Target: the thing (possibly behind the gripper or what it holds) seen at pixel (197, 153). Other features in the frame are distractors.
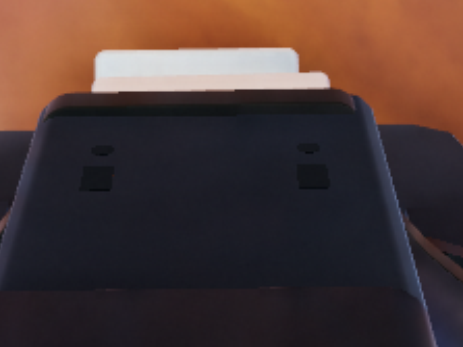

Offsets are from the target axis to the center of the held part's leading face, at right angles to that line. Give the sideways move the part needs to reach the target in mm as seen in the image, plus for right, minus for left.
-2.4 mm
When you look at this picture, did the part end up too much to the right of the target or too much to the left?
right
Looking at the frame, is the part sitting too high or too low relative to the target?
Too low
